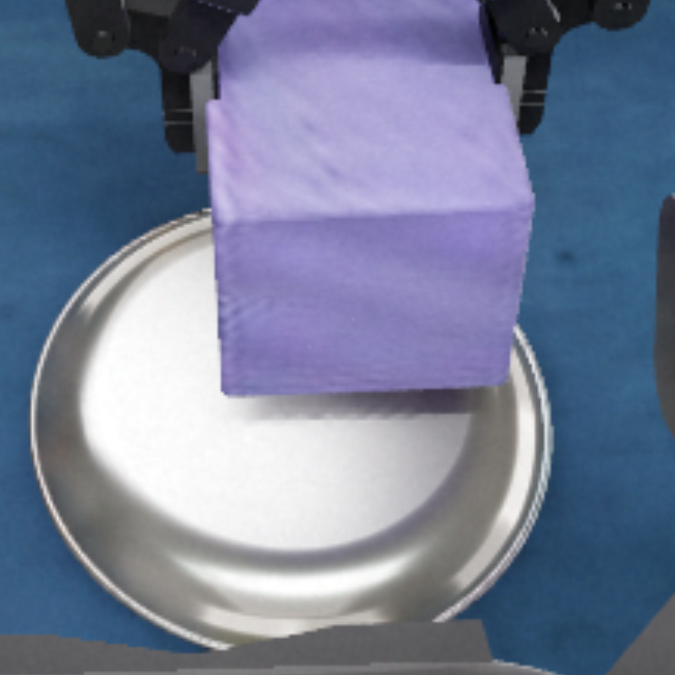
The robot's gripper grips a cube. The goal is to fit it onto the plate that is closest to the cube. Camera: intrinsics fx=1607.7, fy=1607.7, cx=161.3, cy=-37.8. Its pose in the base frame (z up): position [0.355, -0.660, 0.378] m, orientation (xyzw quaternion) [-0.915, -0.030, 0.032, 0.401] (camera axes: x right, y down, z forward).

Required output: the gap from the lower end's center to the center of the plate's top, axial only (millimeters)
25 mm
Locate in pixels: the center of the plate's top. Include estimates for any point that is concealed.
(288, 377)
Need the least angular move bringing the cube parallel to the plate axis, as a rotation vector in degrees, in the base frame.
[0, 1, 0]
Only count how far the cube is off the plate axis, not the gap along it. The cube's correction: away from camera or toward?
Toward the camera.
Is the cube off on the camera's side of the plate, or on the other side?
the other side
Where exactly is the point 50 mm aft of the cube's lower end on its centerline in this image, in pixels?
(355, 147)
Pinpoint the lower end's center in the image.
(349, 273)
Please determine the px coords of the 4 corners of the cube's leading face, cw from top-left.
(209, 173), (461, 161), (508, 388), (222, 400)
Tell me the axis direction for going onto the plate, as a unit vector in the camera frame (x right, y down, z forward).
[0.03, 0.74, 0.68]
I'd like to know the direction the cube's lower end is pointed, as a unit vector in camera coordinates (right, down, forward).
[0.05, 0.74, 0.67]
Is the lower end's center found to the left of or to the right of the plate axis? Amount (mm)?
Right, 14 mm
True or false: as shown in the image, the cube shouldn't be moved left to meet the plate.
False
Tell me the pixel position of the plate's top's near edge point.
(274, 574)
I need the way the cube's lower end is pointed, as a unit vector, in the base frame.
[0.01, 0.00, -1.00]
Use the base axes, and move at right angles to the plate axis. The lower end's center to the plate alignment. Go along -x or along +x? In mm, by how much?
-x, 15 mm
